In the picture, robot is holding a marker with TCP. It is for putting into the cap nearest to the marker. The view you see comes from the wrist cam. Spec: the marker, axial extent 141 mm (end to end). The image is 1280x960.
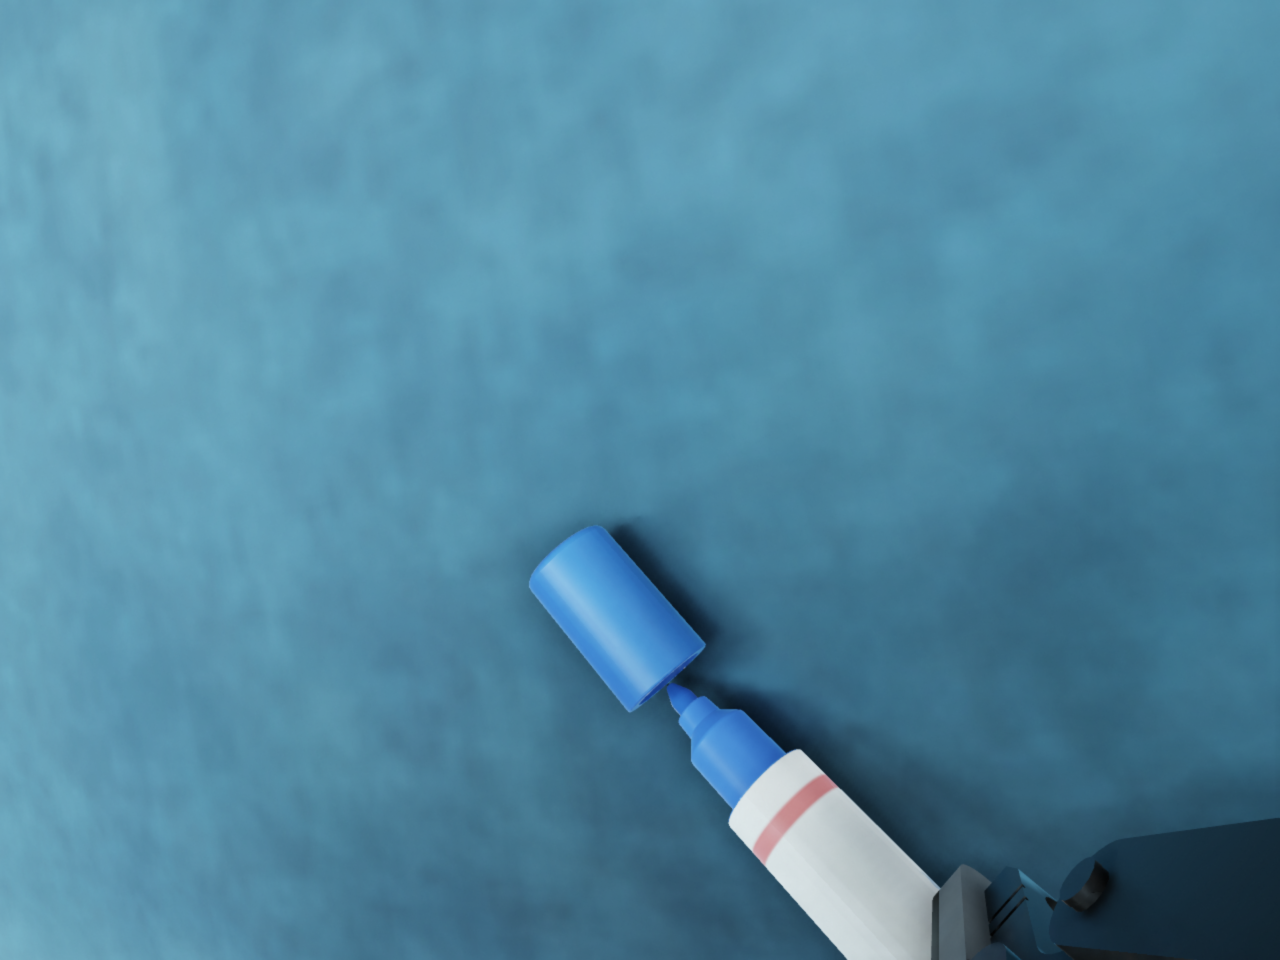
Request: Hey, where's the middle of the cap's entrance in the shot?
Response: (668, 679)
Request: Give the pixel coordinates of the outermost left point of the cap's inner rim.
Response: (639, 704)
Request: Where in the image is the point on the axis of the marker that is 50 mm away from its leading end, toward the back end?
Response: (875, 904)
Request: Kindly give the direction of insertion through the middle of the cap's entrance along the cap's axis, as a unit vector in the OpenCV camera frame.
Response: [-0.65, -0.72, 0.26]
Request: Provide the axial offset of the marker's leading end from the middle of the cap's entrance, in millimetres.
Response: 1 mm
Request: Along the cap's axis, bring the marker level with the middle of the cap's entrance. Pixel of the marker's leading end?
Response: (666, 682)
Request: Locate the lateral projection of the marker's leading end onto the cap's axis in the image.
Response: (671, 682)
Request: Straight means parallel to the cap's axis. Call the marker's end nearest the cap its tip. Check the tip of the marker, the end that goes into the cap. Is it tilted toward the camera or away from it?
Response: Away from it
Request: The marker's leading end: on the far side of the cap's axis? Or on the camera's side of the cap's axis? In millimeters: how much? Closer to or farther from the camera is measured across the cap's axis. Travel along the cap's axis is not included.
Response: Can't tell exactly from this view: probably between 3 mm to the camera's side and 10 mm to the far side. A closer look or another angle would help.
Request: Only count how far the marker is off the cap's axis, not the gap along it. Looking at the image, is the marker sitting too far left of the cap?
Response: Yes
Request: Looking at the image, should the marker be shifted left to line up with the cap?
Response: No
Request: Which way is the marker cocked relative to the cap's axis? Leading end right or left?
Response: left
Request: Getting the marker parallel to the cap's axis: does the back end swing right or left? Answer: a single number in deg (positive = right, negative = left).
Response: -3
